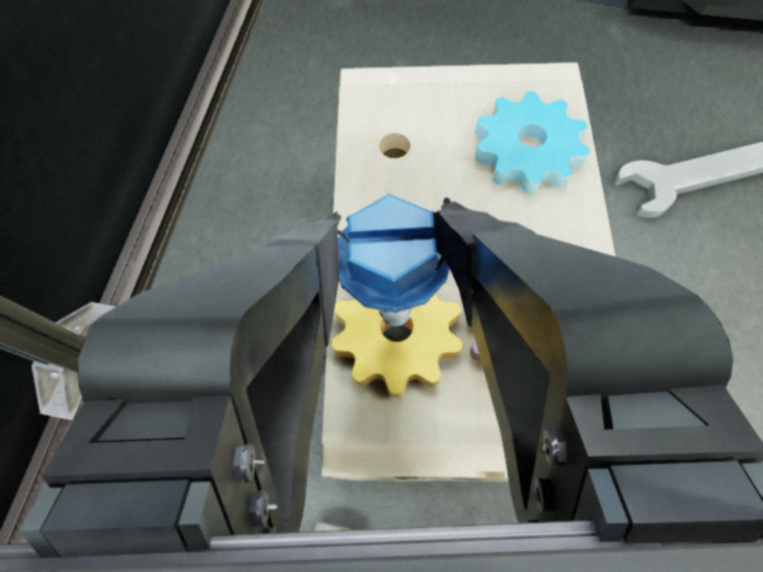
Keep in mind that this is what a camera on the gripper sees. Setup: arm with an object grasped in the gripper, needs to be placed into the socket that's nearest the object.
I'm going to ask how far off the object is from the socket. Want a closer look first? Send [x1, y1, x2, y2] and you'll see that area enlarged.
[310, 240, 440, 370]
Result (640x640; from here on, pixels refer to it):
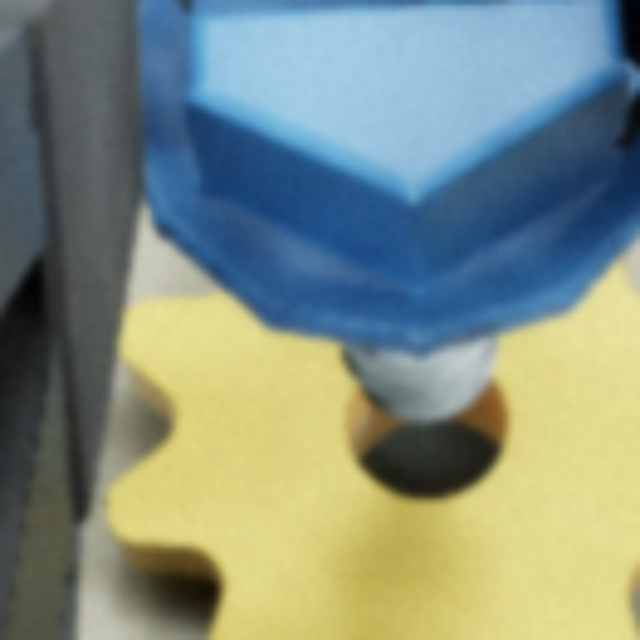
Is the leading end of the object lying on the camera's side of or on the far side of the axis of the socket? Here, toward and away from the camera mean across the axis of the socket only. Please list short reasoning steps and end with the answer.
Leading end at [424, 358], socket at [426, 421]
Gap along the axis ≈ 20.0 mm
Pushed straight in, it lands at [427, 441]
Its miss has a component of 20.2 px towards the camera
Scale that way ≈ 11.59 px/mm
Offset = 20.2 / 11.59 = 1.7 mm
=> camera's side
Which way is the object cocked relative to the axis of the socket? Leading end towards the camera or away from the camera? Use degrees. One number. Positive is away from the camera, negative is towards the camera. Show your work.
Leading end at [424, 358]
50 mm back along its center line: [411, 48]
If it were straight, that would be at [414, 57]
The difference has a component of 9.1 px away from the camera
At about 15.81 px/mm, that's 9.1 / 15.81 = 0.6 mm
Its top leans asin(0.6 / 50) = 1° that way, so its leading end points towards the camera
=> -1
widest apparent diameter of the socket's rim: 163 px
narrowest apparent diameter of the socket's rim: 153 px
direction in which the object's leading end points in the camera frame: [0.04, 0.40, 0.92]
